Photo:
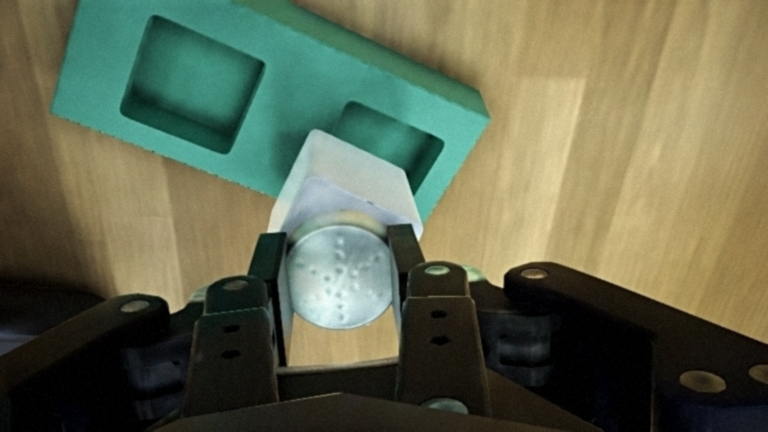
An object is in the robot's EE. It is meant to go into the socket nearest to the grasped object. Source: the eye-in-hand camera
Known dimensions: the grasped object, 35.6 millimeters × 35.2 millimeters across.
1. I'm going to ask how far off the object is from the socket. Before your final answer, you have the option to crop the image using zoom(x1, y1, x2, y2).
zoom(170, 10, 560, 400)
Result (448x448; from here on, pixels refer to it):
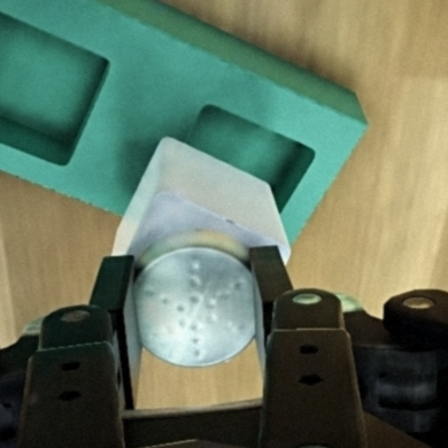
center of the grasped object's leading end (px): (193, 210)
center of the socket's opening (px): (234, 177)
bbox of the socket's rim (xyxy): [153, 101, 319, 244]
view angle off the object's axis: 20 degrees
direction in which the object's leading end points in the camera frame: [-0.07, -0.37, 0.93]
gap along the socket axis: 15.1 mm
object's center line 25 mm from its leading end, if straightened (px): (193, 259)
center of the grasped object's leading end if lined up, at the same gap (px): (237, 202)
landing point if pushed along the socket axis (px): (192, 184)
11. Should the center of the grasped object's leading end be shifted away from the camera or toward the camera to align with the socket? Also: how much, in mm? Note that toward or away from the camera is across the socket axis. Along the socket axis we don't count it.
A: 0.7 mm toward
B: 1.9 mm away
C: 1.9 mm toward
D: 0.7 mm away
C
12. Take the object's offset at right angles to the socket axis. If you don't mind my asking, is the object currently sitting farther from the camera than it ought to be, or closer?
farther
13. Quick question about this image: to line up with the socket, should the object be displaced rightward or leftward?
It should be displaced rightward.
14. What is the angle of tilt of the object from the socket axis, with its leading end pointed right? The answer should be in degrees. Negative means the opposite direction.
-1
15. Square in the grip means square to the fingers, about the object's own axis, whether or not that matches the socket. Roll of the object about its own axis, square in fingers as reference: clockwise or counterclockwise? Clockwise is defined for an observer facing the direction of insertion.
clockwise
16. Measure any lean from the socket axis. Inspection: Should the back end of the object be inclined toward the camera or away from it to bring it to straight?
The back end should be inclined 13° away from the camera.
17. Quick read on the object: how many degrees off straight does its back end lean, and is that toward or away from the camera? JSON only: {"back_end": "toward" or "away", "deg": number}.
{"back_end": "toward", "deg": 13}
